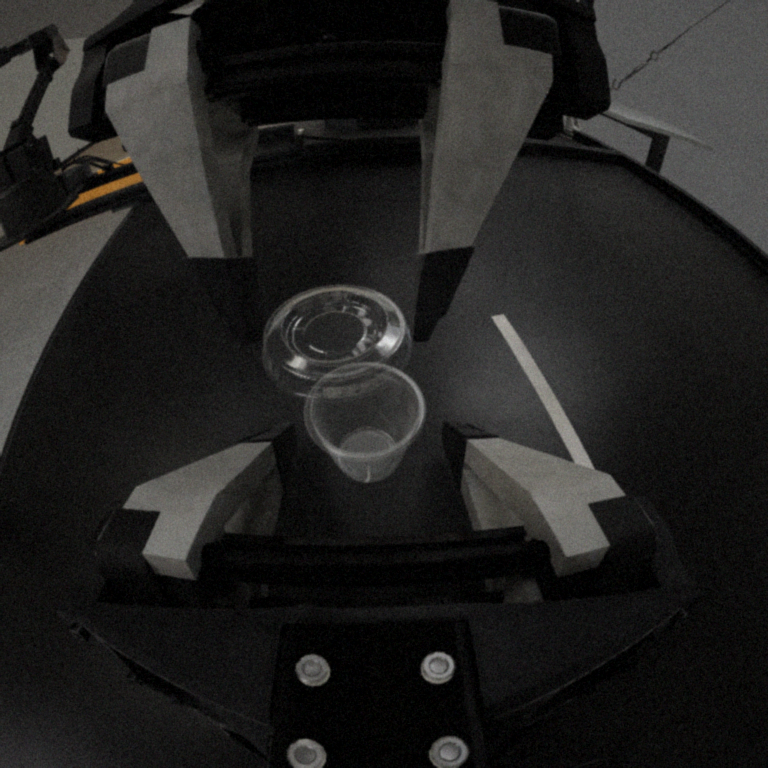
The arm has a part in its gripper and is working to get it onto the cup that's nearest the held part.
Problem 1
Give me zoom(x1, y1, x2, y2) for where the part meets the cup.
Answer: zoom(240, 260, 520, 540)
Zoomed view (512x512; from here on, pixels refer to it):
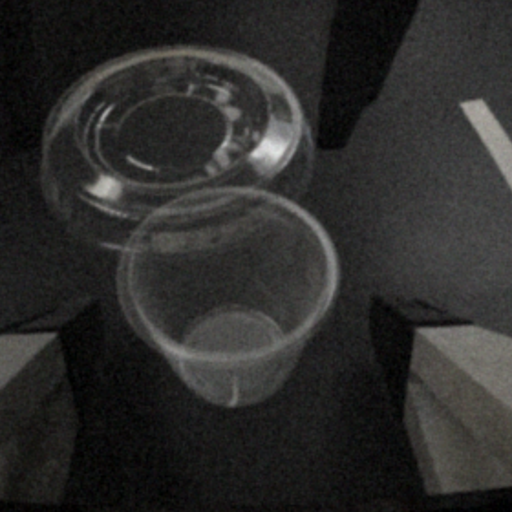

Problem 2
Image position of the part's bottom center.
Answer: (176, 150)

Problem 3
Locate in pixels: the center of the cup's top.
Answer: (227, 266)

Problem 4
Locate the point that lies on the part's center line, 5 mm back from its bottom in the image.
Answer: (173, 128)

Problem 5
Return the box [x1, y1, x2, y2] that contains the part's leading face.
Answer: [40, 66, 314, 262]

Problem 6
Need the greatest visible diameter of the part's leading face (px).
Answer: 276 px

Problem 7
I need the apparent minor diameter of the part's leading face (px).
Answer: 195 px

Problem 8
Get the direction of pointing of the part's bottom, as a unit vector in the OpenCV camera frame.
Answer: [0.00, 0.65, 0.76]

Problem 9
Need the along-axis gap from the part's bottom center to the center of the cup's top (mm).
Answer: 27 mm

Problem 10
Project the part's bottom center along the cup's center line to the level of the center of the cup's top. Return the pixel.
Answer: (189, 248)

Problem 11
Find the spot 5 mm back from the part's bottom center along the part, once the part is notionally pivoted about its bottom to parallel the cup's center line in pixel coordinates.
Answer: (173, 128)

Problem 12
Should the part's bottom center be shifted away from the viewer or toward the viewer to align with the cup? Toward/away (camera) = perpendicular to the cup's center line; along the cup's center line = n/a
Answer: Toward

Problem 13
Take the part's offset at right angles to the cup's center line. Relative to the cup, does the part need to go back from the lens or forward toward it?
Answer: Forward toward the lens, 6 mm.
